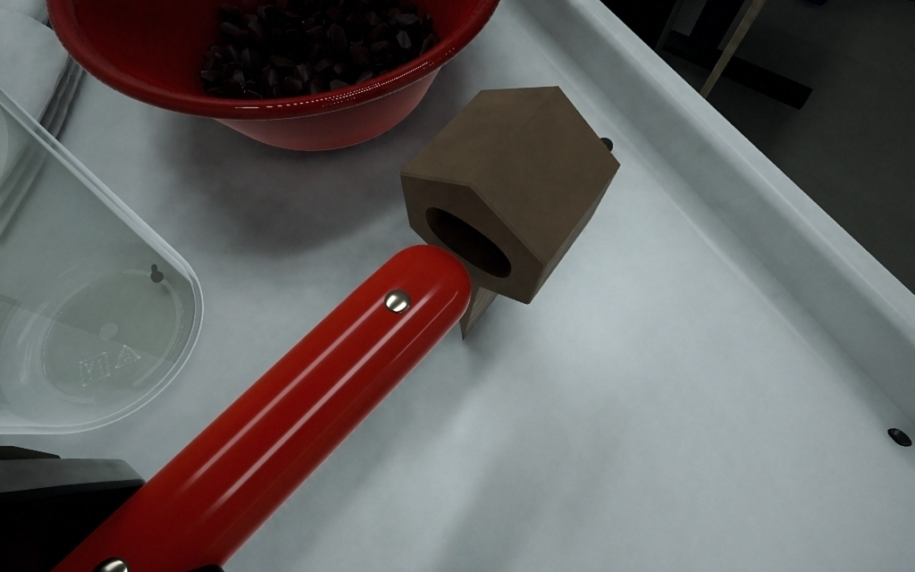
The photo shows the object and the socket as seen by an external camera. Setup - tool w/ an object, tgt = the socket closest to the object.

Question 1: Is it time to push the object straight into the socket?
Not yet. Swing the object's back end 5° right and 9° to the far side, pivoting on its leading end. Shift the object 2 mm to the near side. Then slide it straight in.
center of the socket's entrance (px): [467, 243]
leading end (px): [453, 260]
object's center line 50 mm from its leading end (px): [238, 469]
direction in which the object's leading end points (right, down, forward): [0.62, -0.63, 0.46]
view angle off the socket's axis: 66°
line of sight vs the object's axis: 60°
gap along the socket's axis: 4 mm
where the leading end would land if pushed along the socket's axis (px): [465, 246]
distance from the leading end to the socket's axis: 2 mm
